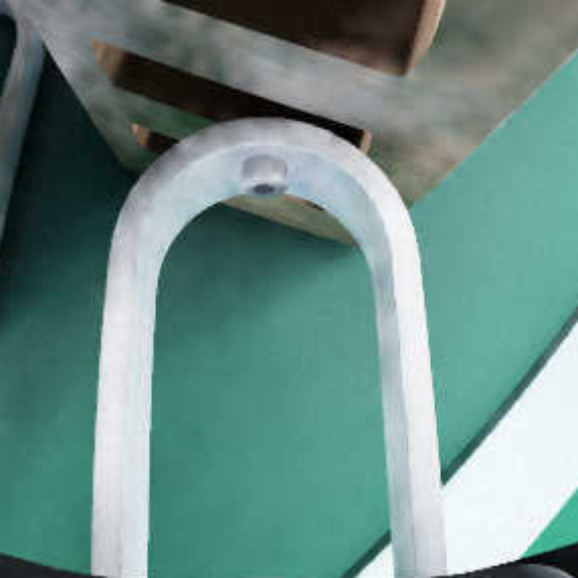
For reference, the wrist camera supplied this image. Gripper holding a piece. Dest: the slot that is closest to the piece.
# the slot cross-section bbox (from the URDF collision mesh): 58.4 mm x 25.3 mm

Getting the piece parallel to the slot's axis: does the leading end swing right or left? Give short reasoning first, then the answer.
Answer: Leading end at (264, 137)
50 mm back along its center line: (265, 394)
If it were straight, that would be at (178, 380)
The difference has a component of 80.4 px right
At about 5.75 px/mm, that's 80.4 / 5.75 = 14.0 mm
Its back end leans asin(14.0 / 50) = 16° that way, so its leading end points left
=> Right
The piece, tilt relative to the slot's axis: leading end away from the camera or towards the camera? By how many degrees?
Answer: Away, 15°
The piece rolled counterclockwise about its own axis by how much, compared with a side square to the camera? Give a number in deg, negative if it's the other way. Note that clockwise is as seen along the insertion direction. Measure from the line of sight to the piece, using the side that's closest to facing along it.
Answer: 1
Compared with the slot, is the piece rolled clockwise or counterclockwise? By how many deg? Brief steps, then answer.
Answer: Across its leading end, its midline runs from (221, 137) to (307, 137)
Matched to the slot, that would run from (221, 135) to (307, 138)
So it's rolled about 4° counterclockwise
=> Counterclockwise, 4°
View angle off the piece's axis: 61°
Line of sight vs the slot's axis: 72°
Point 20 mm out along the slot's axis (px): (193, 199)
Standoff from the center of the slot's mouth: 3.7 mm
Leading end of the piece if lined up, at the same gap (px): (221, 124)
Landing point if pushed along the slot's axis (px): (270, 120)
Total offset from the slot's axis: 9.0 mm
